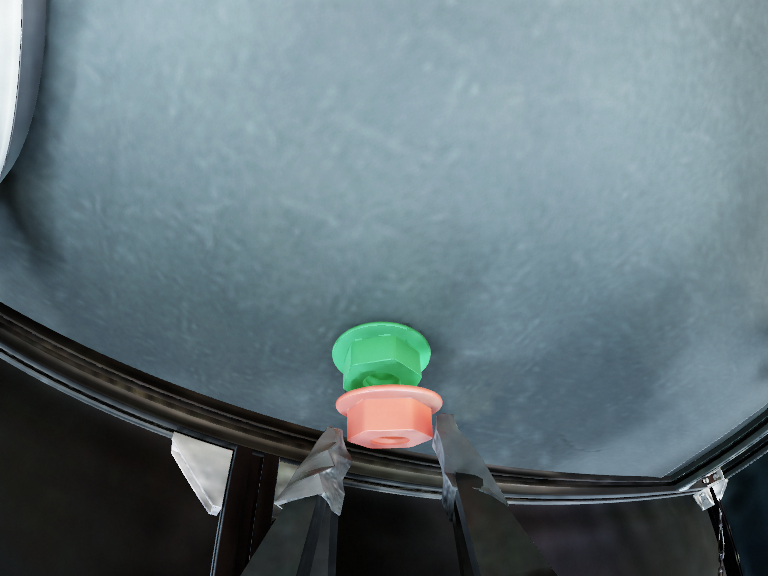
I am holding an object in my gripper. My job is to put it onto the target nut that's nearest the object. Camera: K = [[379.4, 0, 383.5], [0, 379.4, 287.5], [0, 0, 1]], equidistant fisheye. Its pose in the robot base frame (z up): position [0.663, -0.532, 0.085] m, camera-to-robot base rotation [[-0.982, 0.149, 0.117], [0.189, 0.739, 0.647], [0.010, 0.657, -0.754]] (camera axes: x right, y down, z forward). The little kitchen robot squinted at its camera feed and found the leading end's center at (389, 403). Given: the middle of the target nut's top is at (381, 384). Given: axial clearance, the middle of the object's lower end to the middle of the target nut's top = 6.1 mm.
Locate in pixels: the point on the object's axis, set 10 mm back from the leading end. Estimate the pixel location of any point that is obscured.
(389, 432)
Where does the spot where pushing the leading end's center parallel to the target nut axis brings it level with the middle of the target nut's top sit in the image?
(388, 387)
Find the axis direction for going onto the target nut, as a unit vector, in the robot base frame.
[0.00, 0.00, -1.00]
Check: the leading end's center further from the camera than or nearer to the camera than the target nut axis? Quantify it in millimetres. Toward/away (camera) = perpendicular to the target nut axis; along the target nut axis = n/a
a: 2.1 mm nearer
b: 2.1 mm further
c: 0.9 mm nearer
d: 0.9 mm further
b
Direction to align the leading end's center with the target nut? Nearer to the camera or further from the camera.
nearer
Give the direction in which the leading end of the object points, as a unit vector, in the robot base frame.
[-0.03, -0.21, -0.98]
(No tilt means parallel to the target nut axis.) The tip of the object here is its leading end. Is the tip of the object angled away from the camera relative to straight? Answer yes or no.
no
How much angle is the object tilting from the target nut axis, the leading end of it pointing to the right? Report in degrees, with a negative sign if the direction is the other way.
0
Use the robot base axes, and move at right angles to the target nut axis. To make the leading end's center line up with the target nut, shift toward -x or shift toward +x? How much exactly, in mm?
+x, 2.0 mm
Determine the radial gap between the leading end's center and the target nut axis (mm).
3.2 mm
